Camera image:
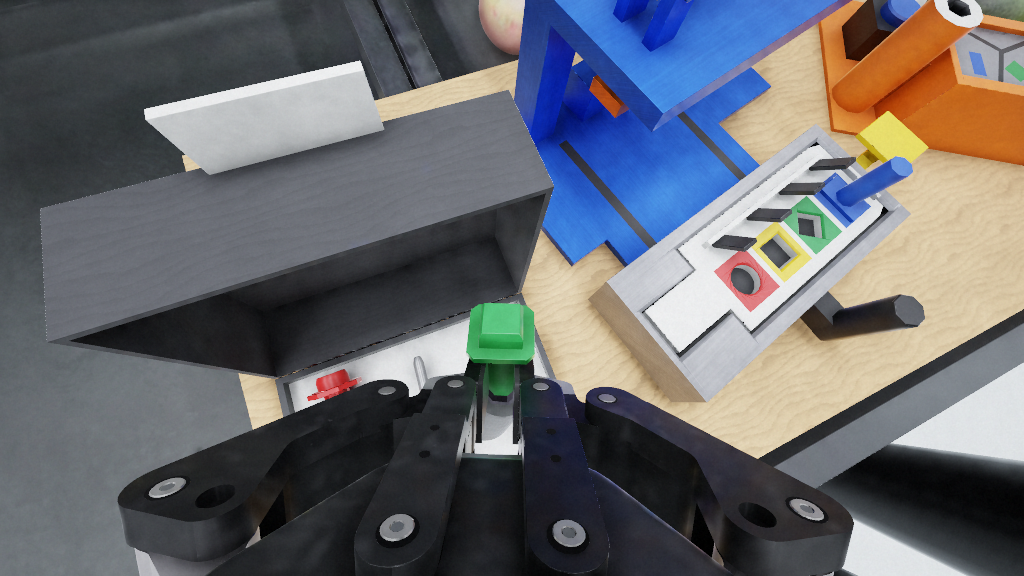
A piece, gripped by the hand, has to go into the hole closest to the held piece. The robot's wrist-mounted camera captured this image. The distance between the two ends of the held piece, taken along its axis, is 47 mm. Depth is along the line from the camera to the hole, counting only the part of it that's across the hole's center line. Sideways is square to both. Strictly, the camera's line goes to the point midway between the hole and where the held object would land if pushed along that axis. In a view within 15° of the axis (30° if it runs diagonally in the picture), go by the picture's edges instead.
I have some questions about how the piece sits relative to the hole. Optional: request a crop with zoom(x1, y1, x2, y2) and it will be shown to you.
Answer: zoom(440, 290, 580, 430)
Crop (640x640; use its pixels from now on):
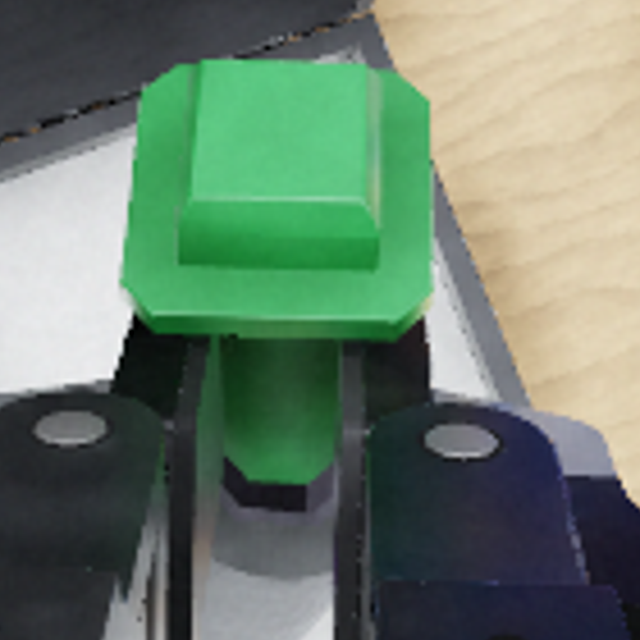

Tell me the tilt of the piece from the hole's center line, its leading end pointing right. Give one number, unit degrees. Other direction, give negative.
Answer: 13.3

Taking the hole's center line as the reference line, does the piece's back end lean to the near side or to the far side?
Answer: far side
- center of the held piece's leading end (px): (282, 418)
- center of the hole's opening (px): (280, 425)
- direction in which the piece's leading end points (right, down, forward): [-0.02, 0.65, 0.76]
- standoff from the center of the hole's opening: 2.5 mm
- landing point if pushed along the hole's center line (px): (277, 427)
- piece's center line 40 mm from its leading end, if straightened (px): (382, 243)
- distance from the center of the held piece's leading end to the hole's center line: 0.3 mm
